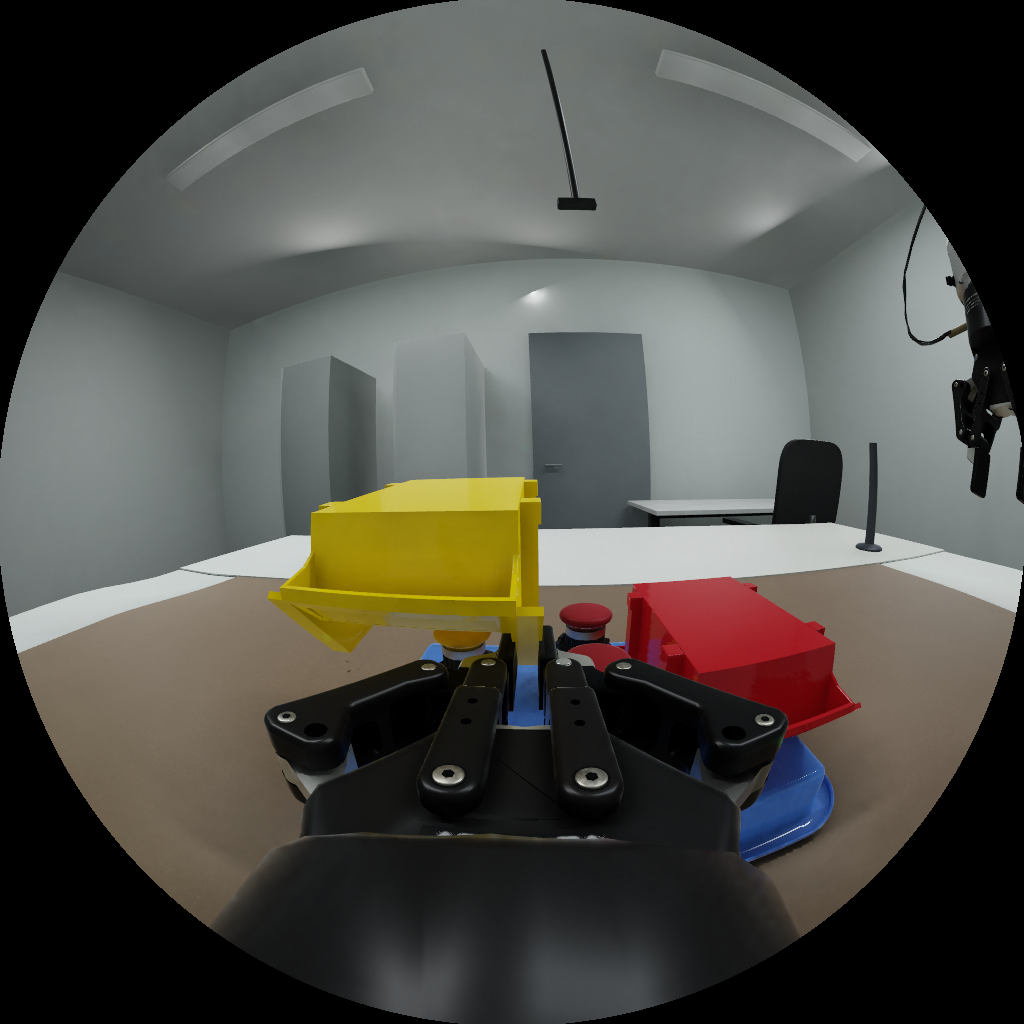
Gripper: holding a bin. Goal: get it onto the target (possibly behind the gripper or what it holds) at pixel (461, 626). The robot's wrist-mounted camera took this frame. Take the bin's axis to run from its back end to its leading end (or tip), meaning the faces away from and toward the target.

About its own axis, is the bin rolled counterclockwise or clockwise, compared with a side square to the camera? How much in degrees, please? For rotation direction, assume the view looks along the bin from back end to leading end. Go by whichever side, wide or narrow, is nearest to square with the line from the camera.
Clockwise, 14°

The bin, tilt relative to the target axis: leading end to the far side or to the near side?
Far side

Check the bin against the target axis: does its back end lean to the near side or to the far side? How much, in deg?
Near side, 4°

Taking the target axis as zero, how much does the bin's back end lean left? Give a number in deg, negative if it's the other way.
0

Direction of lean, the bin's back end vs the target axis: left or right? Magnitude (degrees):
0°
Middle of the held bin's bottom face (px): (455,602)
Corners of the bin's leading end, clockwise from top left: (411,566), (536,567), (540,666), (332,651)
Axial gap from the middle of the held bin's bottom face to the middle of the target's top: 17.1 mm
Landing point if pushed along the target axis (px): (457,625)
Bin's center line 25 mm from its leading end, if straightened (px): (453,567)
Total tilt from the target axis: 4°
